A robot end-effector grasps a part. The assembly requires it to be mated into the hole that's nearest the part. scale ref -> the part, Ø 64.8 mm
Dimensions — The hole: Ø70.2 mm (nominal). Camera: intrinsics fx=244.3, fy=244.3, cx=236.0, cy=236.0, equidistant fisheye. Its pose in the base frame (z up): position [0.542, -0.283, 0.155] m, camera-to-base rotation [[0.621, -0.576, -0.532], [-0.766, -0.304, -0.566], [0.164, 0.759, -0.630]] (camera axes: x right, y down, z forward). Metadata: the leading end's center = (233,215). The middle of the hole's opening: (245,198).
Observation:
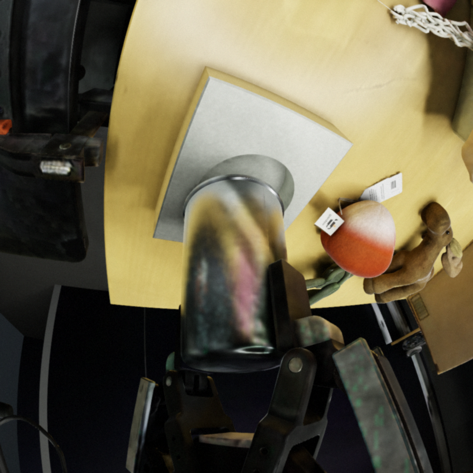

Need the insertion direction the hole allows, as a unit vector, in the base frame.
[0.00, 0.00, -1.00]
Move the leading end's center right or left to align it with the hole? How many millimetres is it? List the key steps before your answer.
Leading end at (233,215), hole at (245,198)
Gap along the axis ≈ 14.6 mm
Pushed straight in, it lands at (230,200)
Its miss has a component of 15.6 px left
Scale that way ≈ 1.47 px/mm
Offset = 15.6 / 1.47 = 10.6 mm
Final answer: 10.6 mm right
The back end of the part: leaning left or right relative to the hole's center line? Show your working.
Leading end at (233,215)
50 mm back along its center line: (235,284)
If it were straight, that would be at (248,284)
The difference has a component of 12.7 px left
At about 1.94 px/mm, that's 12.7 / 1.94 = 6.5 mm
Its back end leans asin(6.5 / 50) = 7° that way, so its leading end points right
Final answer: left
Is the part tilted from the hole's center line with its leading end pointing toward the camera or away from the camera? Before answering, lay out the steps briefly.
Leading end at (233,215)
50 mm back along its center line: (235,284)
If it were straight, that would be at (248,284)
The difference has a component of 1.8 px toward the camera
At about 0.91 px/mm, that's 1.8 / 0.91 = 2.0 mm
Its back end leans asin(2.0 / 50) = 2° that way, so its leading end points away from the camera
Final answer: away
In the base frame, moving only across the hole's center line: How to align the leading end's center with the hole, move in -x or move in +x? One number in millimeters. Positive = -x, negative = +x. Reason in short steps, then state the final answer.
Move right ≈ 10.7 mm, along [0.77, -0.64, 0.00]
Move away from the camera ≈ 1.3 mm, along [-0.64, -0.77, 0.00]
x: 10.7 × 0.77 + 1.3 × -0.64 = 7.4 mm
Final answer: -7.4
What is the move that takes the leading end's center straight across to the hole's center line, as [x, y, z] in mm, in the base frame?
[7.3, -7.9, 0.0]
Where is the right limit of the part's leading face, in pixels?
(283,208)
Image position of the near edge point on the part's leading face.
(222,175)
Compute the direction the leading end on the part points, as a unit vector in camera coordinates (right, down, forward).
[-0.03, -0.76, 0.65]
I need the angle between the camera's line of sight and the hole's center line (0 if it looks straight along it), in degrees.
43
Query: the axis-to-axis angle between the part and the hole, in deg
8
